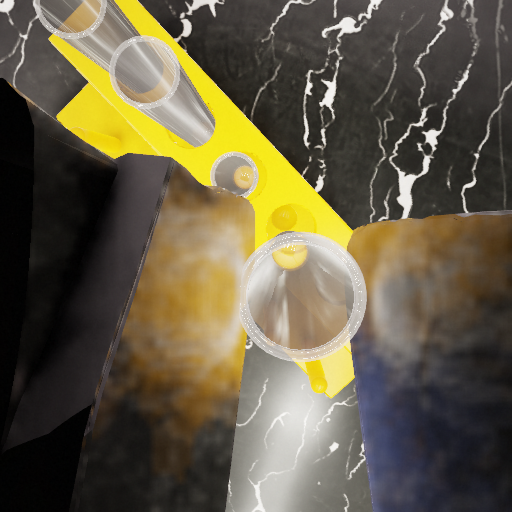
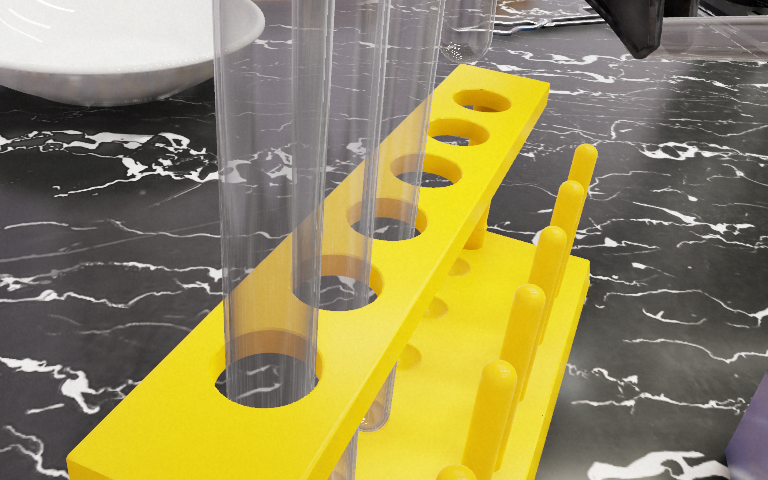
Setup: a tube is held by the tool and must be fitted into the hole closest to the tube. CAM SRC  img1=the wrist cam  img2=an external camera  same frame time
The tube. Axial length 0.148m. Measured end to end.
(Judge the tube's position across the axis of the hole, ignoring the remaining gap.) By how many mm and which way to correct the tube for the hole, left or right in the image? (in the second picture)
5.9 mm left

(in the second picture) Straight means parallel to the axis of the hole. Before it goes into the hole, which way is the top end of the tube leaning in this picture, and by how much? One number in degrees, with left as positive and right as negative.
3°

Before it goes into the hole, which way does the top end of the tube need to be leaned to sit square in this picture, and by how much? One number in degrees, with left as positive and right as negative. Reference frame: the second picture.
-3°

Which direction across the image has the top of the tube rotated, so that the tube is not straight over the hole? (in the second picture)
Left

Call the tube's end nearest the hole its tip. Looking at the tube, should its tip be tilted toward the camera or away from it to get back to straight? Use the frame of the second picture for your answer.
toward
